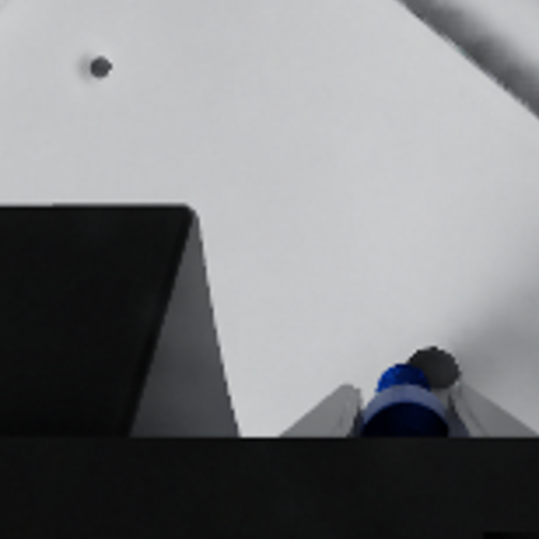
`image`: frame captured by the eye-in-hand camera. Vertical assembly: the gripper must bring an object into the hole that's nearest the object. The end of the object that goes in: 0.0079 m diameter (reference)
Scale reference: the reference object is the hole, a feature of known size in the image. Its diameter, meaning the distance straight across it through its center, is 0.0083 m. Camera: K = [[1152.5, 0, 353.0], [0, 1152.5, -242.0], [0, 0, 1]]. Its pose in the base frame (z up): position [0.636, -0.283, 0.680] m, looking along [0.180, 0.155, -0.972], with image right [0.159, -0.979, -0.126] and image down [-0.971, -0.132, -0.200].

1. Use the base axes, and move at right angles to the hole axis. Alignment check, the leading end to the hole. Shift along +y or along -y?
-y
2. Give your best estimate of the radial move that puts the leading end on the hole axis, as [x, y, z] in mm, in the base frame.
[0.9, -3.7, 0.0]
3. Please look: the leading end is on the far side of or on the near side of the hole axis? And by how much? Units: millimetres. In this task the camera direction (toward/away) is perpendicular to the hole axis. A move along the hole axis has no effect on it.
Far side, 1.2 mm
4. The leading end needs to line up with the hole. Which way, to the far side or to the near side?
Near side
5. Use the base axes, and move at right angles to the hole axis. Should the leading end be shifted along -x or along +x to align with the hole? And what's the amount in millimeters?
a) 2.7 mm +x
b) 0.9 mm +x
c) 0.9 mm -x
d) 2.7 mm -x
b
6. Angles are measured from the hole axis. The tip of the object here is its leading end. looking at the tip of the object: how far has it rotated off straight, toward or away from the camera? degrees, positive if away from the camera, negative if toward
+4°
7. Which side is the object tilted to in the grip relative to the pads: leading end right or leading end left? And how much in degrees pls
0°
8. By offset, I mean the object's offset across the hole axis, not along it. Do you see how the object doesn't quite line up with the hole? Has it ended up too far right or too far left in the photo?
It's ended up too far left.
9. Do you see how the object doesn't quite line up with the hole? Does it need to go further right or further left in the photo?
It needs to go further right.
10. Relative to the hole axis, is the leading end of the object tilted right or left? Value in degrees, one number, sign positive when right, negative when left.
-5
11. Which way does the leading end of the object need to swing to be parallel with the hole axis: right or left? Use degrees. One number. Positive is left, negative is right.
-5
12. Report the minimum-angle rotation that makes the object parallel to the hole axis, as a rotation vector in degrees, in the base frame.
[-5, -4, 0]
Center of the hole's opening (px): (432, 379)
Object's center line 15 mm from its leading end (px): (405, 425)
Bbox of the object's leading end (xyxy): [375, 362, 431, 423]
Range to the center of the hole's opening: 19.2 cm
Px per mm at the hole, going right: 7.0
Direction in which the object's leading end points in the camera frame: [0.03, 0.25, 0.97]
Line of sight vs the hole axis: 17°
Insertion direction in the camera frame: [0.13, 0.20, 0.97]
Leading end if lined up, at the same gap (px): (430, 391)
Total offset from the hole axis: 3.9 mm
